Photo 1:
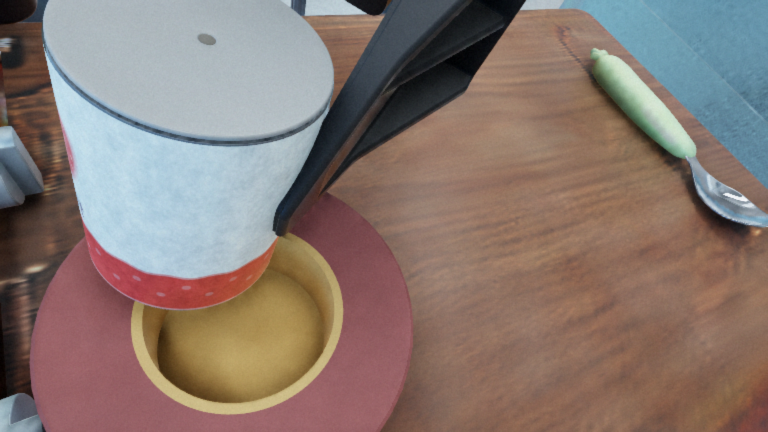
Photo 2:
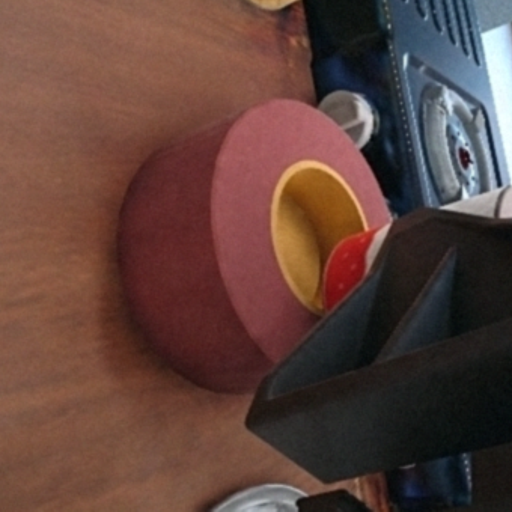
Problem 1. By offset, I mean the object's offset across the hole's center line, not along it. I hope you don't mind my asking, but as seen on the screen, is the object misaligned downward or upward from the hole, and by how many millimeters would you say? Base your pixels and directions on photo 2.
Downward, 23 mm
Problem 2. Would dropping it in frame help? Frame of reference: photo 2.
No
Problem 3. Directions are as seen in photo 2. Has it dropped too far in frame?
Yes
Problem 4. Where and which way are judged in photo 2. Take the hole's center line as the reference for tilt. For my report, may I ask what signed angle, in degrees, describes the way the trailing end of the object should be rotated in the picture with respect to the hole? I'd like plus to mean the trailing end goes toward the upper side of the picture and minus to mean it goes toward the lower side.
-3°
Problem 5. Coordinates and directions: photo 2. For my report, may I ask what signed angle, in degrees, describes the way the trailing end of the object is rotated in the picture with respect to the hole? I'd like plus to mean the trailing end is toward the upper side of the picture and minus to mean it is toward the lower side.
+3°
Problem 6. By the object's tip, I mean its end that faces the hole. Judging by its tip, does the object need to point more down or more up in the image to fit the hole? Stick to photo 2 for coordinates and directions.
up
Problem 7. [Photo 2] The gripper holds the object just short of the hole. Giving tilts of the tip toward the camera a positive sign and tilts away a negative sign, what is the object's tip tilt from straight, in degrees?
-8°
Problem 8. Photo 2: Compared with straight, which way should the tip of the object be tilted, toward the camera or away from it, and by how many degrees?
Toward the camera, 8°
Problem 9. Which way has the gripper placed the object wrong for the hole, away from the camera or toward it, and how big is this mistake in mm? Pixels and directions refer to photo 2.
Away from the camera, 7 mm.
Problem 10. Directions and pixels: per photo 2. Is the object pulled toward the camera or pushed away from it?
pushed
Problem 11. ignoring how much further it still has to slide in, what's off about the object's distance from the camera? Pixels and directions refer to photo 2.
it's too far
